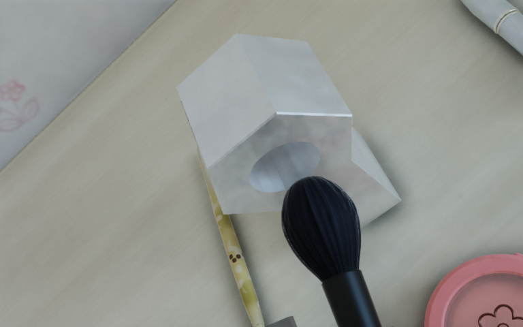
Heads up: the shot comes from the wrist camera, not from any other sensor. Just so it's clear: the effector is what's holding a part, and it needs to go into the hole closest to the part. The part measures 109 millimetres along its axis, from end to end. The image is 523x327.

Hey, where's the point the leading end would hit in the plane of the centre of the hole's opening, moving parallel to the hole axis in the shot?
(298, 170)
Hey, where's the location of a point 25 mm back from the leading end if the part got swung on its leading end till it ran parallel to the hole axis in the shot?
(331, 235)
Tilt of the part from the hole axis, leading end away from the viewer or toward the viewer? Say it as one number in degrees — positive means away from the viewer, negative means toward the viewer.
-11.1
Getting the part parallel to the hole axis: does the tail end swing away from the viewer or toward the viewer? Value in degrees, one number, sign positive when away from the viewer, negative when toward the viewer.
-11.1
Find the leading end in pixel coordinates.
(303, 180)
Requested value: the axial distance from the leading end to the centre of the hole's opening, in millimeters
4.8
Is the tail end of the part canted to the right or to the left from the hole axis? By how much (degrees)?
5.3° left
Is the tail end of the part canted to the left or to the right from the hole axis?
Left
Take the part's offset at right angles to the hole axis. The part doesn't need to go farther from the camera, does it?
No, it doesn't.
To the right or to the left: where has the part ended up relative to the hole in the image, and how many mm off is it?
To the right, 4.0 mm
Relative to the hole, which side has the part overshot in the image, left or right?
Right
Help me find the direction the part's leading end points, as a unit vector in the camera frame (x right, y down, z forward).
[-0.31, -0.86, 0.40]
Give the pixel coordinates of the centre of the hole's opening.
(285, 167)
